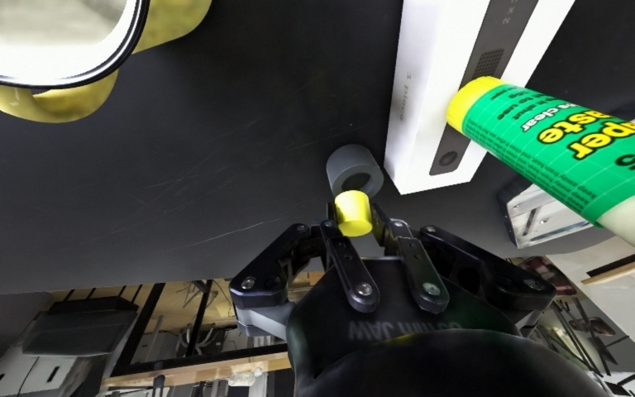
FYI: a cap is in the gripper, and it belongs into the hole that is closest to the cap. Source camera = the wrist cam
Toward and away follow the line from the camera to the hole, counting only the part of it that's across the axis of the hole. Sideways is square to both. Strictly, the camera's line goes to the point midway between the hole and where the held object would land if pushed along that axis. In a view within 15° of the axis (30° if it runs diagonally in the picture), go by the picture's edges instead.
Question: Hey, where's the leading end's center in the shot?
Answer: (351, 200)

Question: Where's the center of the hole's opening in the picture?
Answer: (357, 186)

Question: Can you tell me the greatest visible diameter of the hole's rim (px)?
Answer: 35

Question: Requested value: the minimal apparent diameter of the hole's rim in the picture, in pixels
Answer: 24

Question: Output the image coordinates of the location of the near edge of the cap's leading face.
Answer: (347, 191)

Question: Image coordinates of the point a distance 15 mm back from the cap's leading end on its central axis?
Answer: (352, 214)

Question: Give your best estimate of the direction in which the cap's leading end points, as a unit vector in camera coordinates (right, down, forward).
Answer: [0.02, -0.80, 0.60]

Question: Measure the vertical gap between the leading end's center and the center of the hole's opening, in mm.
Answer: 10.6

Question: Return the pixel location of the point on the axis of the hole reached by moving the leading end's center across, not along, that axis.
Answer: (361, 194)

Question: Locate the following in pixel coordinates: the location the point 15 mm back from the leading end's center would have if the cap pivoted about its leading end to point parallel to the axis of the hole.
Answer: (355, 213)

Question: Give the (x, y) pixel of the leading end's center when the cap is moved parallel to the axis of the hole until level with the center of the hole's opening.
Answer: (348, 192)

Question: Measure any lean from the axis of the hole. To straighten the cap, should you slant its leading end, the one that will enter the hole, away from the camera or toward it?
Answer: away

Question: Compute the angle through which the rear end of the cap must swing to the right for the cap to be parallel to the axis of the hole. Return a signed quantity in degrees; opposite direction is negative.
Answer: +10

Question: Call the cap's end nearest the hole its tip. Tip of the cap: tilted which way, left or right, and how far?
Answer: 10° to the right

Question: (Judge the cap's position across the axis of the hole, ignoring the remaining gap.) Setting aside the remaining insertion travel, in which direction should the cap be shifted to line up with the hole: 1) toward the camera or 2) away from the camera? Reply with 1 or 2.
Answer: 1

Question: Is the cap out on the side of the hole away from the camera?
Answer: Yes
